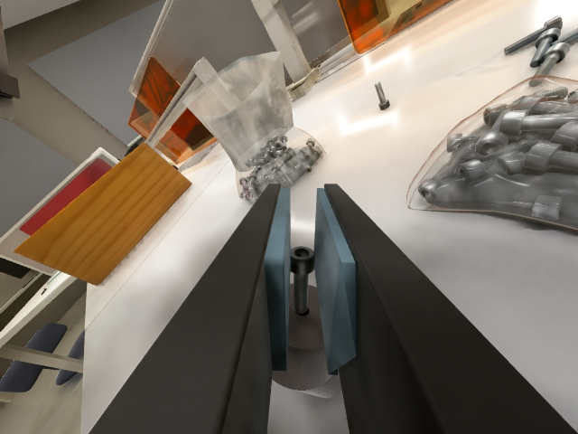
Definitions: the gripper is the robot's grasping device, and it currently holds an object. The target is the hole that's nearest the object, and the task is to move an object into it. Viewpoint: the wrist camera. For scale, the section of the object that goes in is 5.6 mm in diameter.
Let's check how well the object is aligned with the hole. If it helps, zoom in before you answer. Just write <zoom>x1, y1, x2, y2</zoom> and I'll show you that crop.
<zoom>260, 230, 370, 340</zoom>
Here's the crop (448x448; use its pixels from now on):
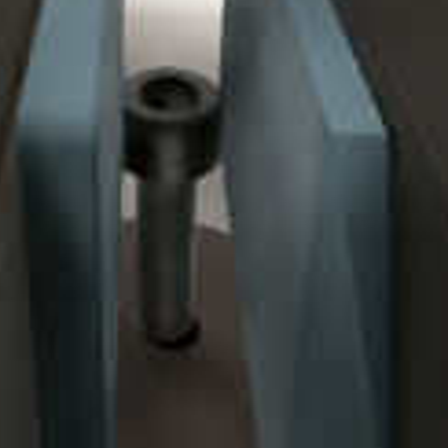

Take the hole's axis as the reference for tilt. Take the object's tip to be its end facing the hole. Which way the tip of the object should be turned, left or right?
It should be turned to the left.

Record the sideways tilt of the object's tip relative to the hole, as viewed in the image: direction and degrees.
Right, 4°

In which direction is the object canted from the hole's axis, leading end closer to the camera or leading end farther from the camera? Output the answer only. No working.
Farther

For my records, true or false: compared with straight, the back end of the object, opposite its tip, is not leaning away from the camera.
True

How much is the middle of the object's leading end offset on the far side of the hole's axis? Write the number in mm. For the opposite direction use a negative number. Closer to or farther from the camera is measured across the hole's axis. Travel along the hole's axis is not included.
-2.2
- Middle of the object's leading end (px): (163,320)
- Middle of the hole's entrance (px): (169,325)
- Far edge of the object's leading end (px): (166,298)
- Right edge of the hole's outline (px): (201,331)
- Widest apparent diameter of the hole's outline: 64 px
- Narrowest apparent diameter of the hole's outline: 46 px
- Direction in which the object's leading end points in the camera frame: [0.01, 0.92, 0.39]
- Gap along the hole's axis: 2.6 mm
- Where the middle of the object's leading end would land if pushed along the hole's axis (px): (161,341)
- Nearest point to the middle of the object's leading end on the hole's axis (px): (171,305)
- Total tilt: 6°
